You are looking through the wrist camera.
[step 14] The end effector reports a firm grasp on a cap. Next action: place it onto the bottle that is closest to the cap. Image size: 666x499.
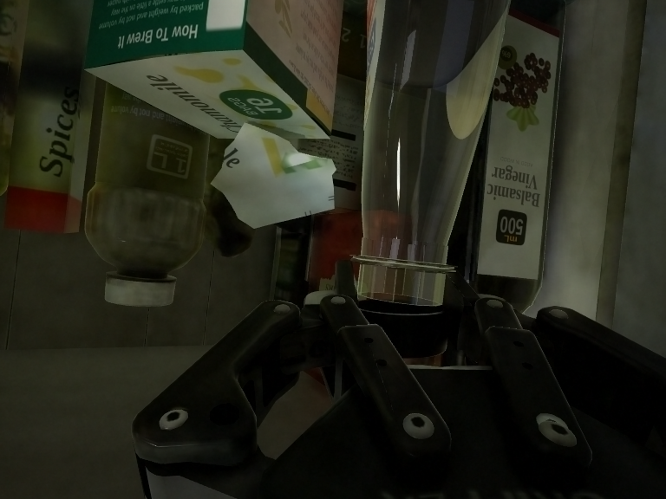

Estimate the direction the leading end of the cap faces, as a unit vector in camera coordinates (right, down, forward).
[0.03, -1.00, -0.01]
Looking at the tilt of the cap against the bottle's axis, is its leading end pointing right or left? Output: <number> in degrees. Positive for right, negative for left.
-5
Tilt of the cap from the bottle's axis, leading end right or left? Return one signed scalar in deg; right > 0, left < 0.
-5
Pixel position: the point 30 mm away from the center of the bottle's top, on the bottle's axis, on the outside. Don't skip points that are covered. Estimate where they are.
(389, 370)
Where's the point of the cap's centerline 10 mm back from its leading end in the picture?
(397, 330)
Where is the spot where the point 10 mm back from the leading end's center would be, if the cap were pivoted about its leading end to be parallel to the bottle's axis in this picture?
(394, 329)
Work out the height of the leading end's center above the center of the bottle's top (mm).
3.0 mm
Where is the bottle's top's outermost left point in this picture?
(356, 292)
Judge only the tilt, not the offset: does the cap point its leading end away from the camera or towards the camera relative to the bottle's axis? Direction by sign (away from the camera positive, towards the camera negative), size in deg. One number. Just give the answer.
-2
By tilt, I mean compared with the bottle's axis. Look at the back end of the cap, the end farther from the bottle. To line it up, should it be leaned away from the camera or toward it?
Toward it
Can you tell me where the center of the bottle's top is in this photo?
(398, 298)
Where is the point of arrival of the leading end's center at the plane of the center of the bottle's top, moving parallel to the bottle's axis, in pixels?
(398, 298)
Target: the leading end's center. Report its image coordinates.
(397, 305)
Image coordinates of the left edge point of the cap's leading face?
(348, 302)
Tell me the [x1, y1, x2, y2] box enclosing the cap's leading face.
[348, 298, 449, 315]
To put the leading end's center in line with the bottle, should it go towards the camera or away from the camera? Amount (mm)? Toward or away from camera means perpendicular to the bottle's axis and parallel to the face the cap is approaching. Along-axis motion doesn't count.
Can't tell exactly from this view: probably between 14.0 mm towards and 3.0 mm away. A closer look or another angle would help.
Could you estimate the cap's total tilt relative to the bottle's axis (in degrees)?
5 degrees
